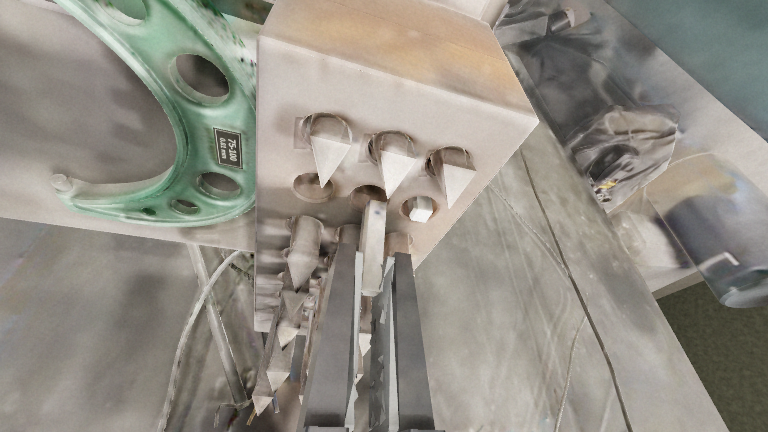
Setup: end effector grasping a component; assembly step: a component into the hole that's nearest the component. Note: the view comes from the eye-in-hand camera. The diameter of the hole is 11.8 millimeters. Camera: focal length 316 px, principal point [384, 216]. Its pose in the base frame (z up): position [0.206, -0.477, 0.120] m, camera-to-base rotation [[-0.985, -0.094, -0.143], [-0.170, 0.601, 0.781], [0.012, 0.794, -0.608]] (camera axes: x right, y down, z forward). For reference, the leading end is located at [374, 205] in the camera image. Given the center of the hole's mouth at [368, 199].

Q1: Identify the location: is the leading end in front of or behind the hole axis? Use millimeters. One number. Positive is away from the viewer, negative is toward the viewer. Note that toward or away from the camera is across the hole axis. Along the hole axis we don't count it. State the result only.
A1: 0

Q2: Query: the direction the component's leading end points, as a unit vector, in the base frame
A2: [-0.04, -0.19, -0.98]

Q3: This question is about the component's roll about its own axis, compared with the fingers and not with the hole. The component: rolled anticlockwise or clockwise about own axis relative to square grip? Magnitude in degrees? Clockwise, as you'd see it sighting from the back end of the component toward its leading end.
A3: 0.0 deg

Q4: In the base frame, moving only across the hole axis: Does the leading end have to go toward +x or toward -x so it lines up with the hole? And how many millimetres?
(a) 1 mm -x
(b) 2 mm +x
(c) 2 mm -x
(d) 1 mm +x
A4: b

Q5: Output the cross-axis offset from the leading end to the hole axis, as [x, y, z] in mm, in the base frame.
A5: [1.8, 0.2, 0.0]

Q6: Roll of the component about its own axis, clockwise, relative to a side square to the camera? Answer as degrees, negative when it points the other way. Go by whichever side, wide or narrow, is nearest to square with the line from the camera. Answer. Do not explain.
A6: +13.0

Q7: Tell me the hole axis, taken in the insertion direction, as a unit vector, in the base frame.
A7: [0.00, 0.00, -1.00]

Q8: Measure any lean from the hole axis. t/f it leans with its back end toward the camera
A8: false

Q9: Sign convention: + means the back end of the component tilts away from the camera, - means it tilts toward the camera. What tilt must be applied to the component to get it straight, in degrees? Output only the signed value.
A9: -10.4
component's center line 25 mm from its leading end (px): [367, 286]
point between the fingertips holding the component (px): [368, 266]
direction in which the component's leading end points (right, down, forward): [0.06, -0.89, 0.46]
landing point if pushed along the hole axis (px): [374, 199]
